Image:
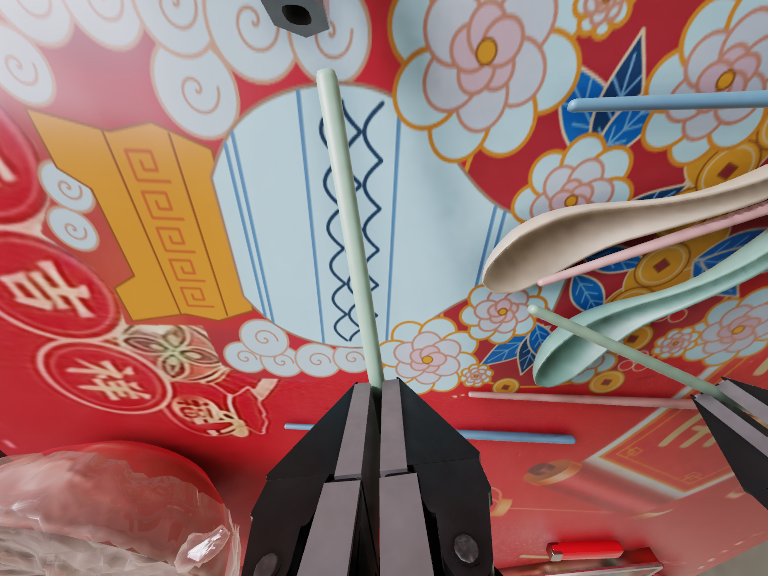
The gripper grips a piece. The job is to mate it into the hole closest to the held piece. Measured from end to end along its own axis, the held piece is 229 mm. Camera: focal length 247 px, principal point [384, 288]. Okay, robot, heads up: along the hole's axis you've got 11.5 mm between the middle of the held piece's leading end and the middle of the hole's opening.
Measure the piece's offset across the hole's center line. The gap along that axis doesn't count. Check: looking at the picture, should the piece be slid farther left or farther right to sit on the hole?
Farther left

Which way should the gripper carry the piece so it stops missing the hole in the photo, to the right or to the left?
It should carry it to the left.

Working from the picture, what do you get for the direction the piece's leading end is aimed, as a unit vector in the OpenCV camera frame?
[-0.14, -0.97, -0.22]

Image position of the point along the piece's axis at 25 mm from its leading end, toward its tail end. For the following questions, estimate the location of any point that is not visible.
[341, 166]

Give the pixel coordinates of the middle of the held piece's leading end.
[326, 71]

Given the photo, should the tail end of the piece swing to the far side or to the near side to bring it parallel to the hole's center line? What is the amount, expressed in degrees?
7° to the far side

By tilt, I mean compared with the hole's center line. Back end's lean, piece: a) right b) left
a

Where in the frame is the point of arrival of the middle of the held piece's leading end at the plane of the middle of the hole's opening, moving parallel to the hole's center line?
[324, 18]

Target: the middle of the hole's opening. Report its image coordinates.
[297, 15]

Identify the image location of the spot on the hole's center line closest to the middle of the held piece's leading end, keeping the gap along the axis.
[299, 68]
